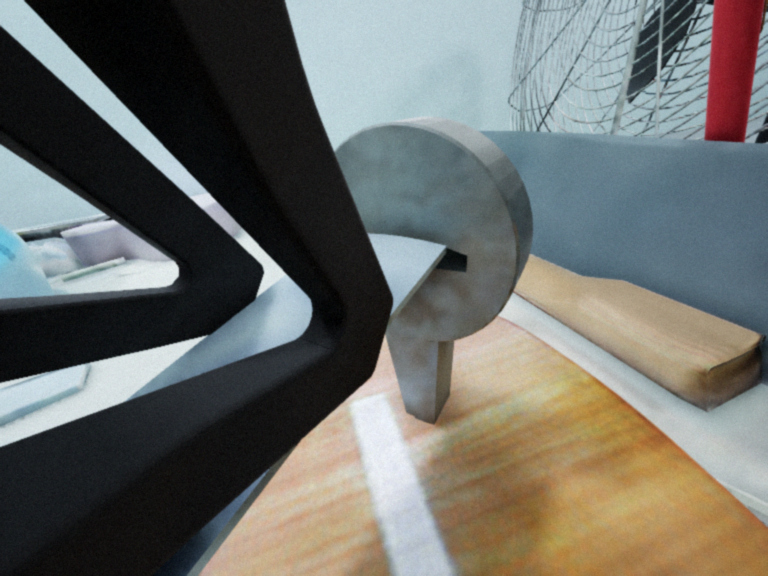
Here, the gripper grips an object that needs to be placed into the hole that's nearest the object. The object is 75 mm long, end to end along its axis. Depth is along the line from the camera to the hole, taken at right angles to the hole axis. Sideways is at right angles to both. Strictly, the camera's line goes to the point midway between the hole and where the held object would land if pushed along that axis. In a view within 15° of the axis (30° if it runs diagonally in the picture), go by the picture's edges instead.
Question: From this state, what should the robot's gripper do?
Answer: Swing the object's back end 6 degrees up in the image and 6 degrees toward the camera, pivoting on its leading end. Shift the object 4.0 mm down in the image. Then guide it straight in.
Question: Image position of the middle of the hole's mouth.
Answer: (398, 250)
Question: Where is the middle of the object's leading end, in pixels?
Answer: (386, 240)
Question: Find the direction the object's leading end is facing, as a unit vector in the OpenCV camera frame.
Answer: [0.52, -0.59, 0.61]
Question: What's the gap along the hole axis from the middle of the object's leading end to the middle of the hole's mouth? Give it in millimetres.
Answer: 1.5 mm
